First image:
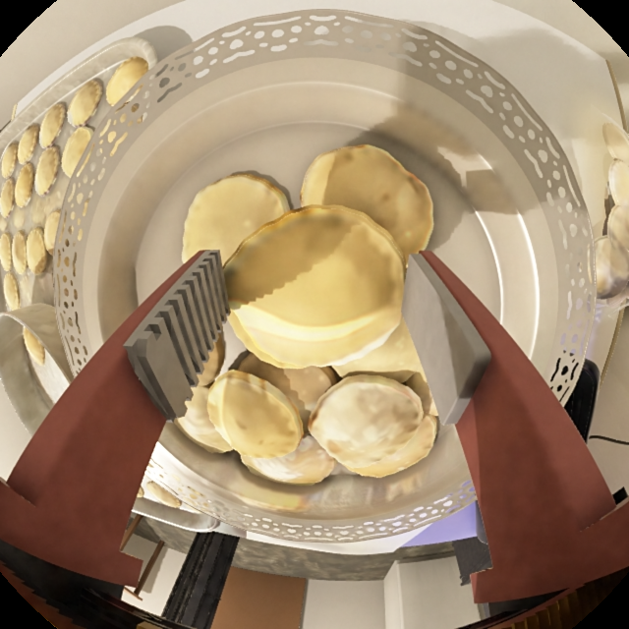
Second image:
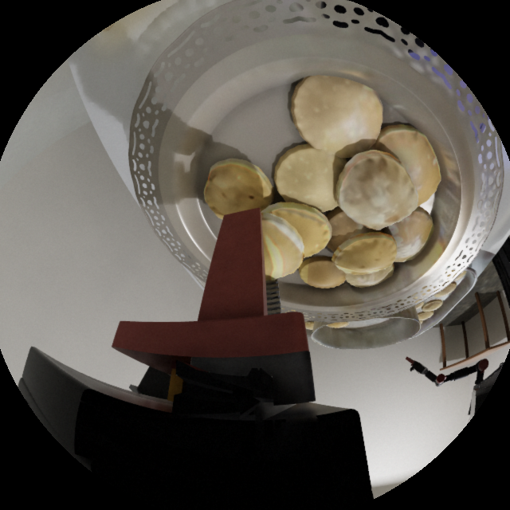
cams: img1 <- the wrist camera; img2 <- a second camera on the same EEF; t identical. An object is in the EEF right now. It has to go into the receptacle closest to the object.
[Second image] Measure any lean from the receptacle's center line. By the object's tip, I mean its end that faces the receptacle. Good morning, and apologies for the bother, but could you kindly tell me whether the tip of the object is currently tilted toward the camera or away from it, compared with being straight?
Away
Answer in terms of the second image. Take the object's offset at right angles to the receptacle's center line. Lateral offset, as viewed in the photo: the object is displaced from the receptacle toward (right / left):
Left
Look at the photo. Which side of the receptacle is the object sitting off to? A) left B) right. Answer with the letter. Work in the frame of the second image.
A
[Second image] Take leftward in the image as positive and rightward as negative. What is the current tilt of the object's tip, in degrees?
4°
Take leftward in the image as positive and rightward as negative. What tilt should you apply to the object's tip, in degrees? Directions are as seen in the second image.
-4°
